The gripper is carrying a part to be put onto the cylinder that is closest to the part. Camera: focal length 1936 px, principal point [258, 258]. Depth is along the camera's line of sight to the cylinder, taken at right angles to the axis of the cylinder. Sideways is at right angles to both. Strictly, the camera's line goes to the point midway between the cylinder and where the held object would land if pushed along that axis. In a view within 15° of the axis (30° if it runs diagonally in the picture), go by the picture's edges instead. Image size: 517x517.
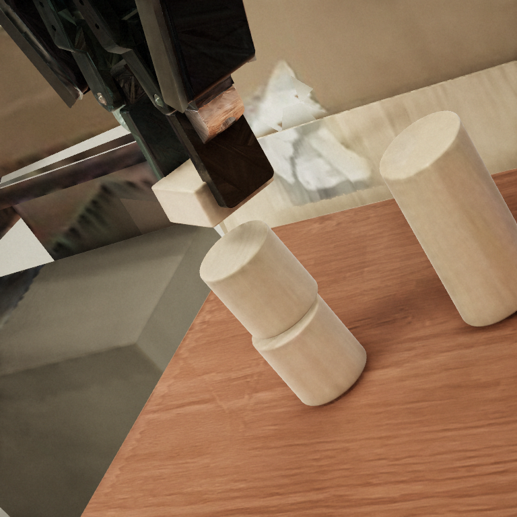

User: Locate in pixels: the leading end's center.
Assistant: [222, 201]
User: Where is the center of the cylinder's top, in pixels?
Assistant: [232, 249]
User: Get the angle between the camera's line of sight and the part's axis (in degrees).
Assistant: 71°
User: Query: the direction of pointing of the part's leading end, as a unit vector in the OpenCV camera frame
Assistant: [0.46, 0.81, 0.36]
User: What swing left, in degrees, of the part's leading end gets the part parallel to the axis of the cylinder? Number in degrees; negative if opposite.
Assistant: -11
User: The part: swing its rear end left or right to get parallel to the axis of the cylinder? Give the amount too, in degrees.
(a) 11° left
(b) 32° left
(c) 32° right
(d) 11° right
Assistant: a
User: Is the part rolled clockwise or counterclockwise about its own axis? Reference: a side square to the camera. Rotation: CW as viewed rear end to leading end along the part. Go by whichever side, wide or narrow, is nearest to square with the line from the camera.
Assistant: Counterclockwise
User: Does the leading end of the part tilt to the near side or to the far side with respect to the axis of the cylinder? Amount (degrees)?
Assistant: Near side, 4°
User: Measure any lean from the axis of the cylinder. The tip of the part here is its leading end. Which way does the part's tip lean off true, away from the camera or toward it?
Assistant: Toward
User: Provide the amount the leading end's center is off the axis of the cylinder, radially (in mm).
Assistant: 8.3 mm
